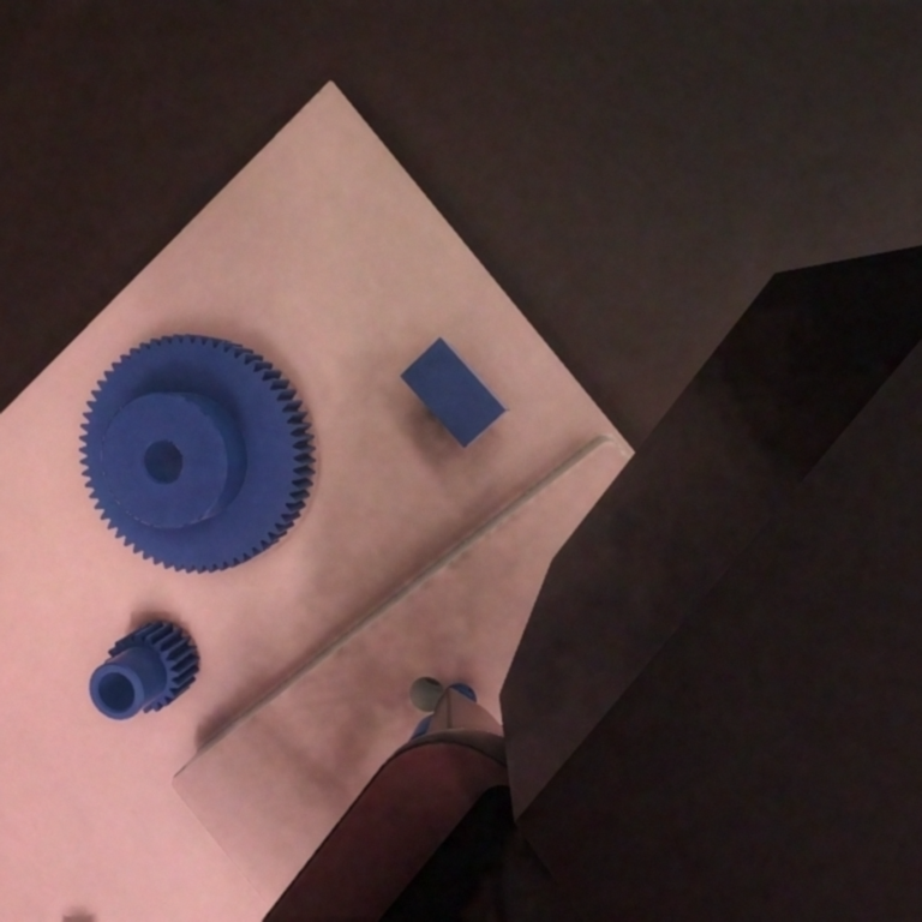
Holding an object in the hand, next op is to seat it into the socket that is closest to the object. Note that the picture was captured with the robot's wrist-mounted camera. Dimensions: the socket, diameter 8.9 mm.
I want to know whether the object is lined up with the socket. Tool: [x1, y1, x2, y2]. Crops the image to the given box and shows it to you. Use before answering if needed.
[340, 620, 530, 810]
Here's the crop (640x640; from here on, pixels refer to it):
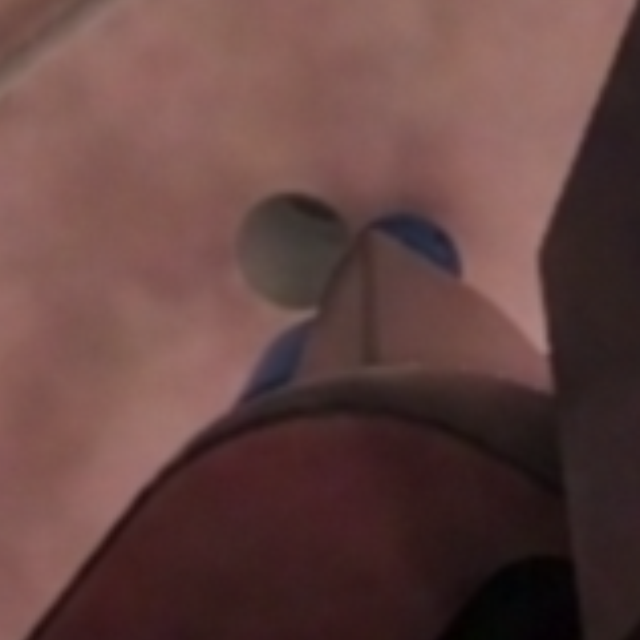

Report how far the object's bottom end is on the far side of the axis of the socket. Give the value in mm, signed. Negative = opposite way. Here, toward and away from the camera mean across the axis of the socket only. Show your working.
Leading end at (405, 266), socket at (293, 252)
Gap along the axis ≈ 1.7 mm
Pushed straight in, it lands at (408, 255)
Its miss has a component of 38.4 px to the near side
Scale that way ≈ 12.61 px/mm
Offset = 38.4 / 12.61 = 3.0 mm
So: -3.0
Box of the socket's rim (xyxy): [234, 195, 353, 309]
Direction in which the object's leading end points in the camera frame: [0.17, -0.06, 0.98]
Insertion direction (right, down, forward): [0.14, -0.11, 0.98]
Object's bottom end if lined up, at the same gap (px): (289, 263)
